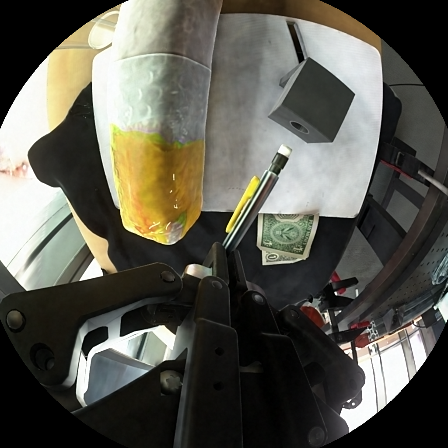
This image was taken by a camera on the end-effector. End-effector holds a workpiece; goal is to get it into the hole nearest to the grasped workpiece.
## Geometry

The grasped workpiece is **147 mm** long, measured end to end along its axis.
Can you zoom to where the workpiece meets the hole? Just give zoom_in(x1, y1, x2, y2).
zoom_in(250, 100, 350, 200)
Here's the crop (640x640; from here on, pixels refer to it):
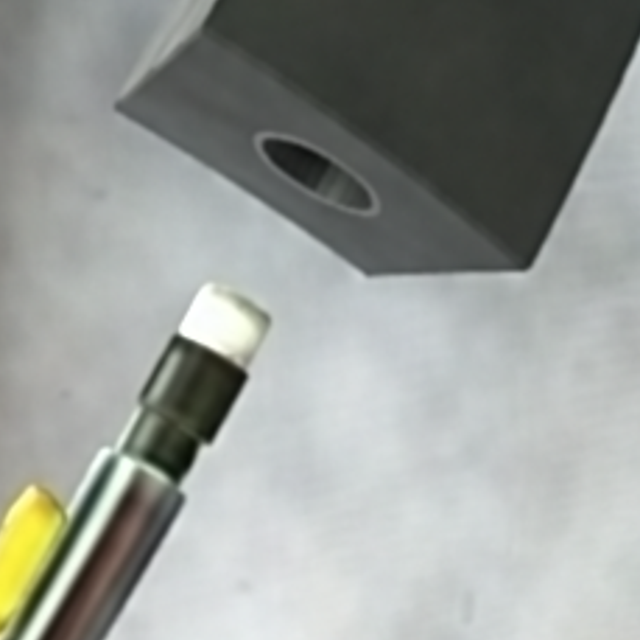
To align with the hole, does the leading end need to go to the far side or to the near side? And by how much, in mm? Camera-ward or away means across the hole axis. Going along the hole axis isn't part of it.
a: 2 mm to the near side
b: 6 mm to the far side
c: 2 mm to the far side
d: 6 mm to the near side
a
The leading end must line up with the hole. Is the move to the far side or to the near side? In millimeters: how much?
Near side, 2 mm
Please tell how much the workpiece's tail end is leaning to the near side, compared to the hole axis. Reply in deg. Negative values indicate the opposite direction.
0.4
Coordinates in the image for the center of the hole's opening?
(316, 174)
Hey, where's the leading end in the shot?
(241, 300)
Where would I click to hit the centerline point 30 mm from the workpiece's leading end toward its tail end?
(65, 610)
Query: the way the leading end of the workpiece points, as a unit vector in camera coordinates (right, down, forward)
[0.45, -0.81, -0.38]
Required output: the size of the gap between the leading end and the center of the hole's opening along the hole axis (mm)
13 mm
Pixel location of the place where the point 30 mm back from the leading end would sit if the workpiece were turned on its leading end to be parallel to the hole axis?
(63, 609)
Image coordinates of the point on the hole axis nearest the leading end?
(247, 299)
